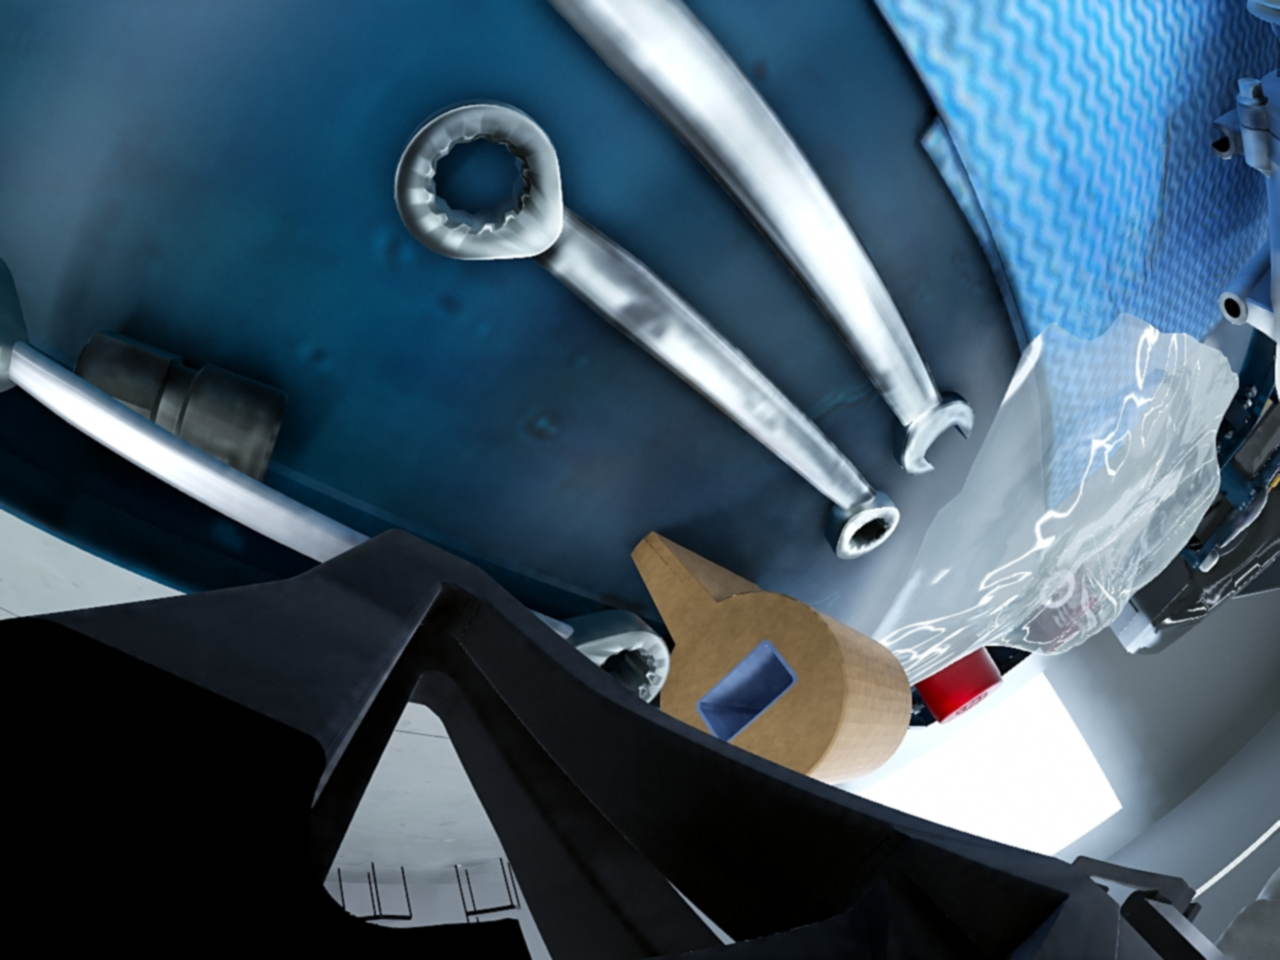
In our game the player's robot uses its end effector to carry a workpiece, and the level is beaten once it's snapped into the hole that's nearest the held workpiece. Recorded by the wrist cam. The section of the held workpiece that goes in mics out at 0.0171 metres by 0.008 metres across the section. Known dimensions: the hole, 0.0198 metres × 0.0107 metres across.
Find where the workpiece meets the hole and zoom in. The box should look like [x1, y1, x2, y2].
[530, 510, 830, 810]
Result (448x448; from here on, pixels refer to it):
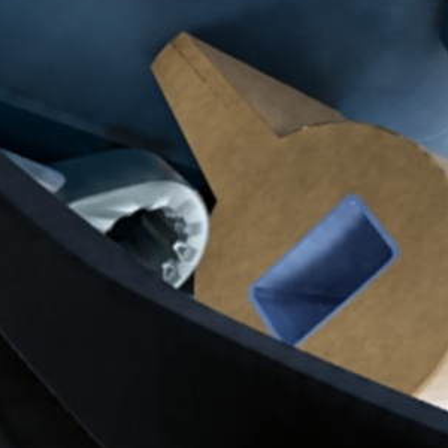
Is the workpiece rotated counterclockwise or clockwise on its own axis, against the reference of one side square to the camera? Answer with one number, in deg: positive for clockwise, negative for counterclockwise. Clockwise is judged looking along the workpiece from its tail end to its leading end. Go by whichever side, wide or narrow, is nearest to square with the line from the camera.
21
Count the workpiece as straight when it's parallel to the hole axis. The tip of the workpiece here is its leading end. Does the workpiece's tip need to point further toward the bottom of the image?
No
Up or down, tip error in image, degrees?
Down 4°
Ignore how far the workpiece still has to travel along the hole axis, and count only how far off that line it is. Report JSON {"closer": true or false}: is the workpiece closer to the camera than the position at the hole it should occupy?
{"closer": false}
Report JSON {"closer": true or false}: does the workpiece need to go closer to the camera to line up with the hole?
{"closer": true}
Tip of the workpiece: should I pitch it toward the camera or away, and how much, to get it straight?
Away, 8°
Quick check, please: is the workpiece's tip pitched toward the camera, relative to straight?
Yes
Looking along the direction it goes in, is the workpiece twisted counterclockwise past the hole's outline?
Yes.
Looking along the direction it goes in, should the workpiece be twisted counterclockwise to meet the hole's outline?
No.
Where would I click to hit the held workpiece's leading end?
(180, 249)
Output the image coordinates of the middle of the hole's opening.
(319, 274)
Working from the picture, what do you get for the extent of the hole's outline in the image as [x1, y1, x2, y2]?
[250, 196, 395, 350]
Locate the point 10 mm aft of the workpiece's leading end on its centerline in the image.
(114, 228)
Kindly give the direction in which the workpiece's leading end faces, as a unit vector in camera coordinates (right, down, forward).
[0.72, 0.44, 0.54]
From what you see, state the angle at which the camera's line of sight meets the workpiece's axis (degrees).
48°
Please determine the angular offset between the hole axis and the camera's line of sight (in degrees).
30°
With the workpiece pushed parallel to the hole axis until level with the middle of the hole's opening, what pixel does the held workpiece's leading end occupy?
(290, 270)
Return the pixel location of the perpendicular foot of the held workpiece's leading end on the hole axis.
(212, 254)
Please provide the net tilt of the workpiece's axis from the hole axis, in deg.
9°
